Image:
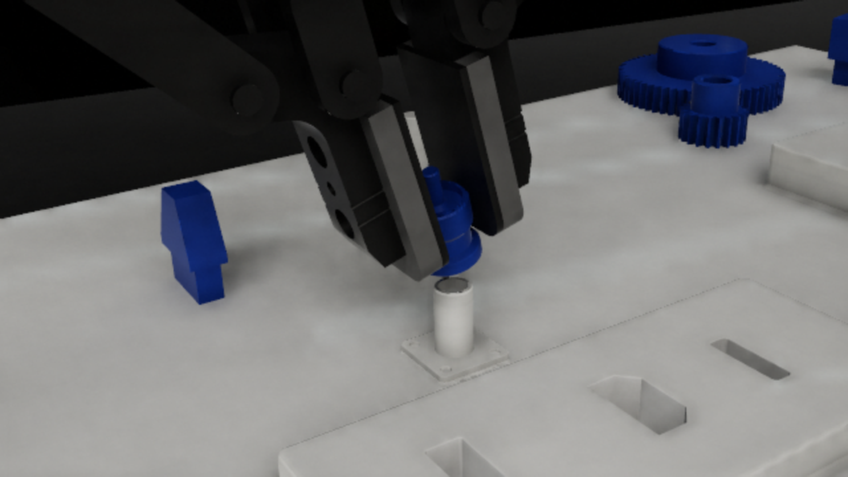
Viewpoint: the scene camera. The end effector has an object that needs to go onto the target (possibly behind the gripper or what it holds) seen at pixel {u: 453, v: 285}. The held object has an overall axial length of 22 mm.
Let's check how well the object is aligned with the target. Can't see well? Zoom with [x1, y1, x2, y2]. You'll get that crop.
[300, 110, 530, 340]
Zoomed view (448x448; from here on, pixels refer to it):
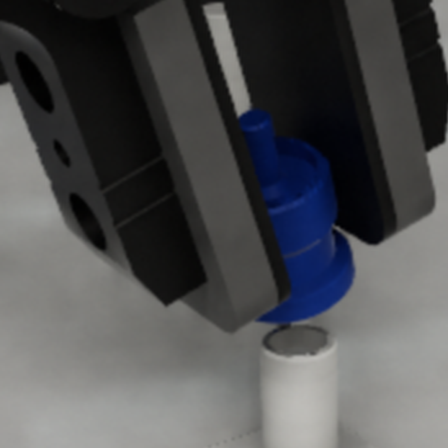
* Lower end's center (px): [289, 281]
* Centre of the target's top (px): [298, 341]
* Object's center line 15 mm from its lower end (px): [264, 170]
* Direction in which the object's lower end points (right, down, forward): [0.19, 0.77, 0.61]
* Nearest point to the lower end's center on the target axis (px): [297, 289]
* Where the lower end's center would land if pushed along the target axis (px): [291, 332]
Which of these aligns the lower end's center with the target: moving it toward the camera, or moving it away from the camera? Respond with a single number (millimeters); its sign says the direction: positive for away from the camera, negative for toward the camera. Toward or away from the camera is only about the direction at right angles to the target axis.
-2.0
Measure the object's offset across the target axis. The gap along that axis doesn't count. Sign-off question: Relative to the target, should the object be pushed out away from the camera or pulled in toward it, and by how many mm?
In toward the camera, 2.0 mm
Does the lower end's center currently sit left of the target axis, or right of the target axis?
Left
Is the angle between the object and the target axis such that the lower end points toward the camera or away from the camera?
Away
